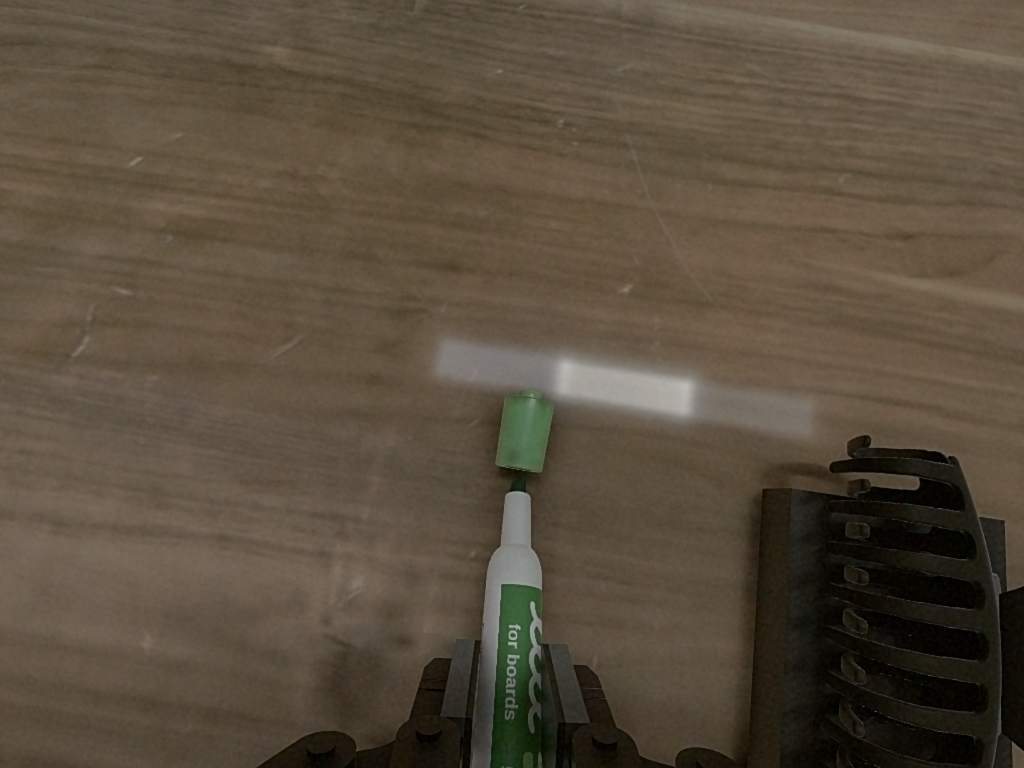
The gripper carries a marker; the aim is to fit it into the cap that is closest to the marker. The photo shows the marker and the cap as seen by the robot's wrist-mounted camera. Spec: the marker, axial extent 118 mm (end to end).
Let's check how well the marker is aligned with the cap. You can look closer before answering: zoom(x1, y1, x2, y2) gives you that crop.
zoom(450, 440, 600, 590)
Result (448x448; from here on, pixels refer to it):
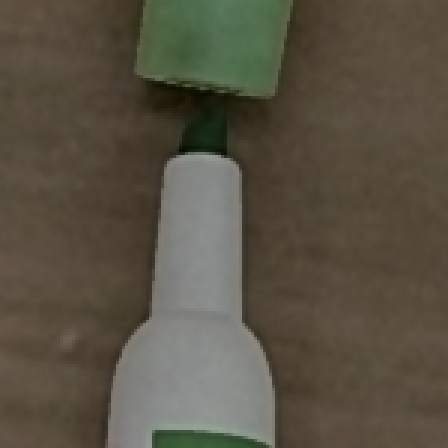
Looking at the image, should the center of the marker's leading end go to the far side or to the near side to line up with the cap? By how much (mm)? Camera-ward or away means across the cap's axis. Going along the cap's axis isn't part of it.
Can't tell exactly from this view: somewhere between 18.0 mm to the near side and 9.0 mm to the far side. I'd look again from closer, or from another side.
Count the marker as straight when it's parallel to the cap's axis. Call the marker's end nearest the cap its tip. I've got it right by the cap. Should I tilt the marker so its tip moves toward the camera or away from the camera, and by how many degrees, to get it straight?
Tip toward the camera, 20°
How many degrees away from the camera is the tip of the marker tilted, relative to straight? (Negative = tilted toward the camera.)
20°
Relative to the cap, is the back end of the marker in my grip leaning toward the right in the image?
Yes
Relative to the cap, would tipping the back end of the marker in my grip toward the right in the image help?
No
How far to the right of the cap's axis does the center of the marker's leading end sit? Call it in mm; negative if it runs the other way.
1.3
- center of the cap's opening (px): [204, 85]
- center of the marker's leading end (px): [213, 106]
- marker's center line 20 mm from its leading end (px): [205, 291]
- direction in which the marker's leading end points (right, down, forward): [0.05, -0.85, 0.53]
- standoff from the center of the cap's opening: 2.3 mm
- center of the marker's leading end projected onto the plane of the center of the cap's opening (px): [216, 84]
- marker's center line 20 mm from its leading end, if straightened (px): [182, 296]
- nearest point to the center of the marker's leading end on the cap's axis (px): [201, 105]
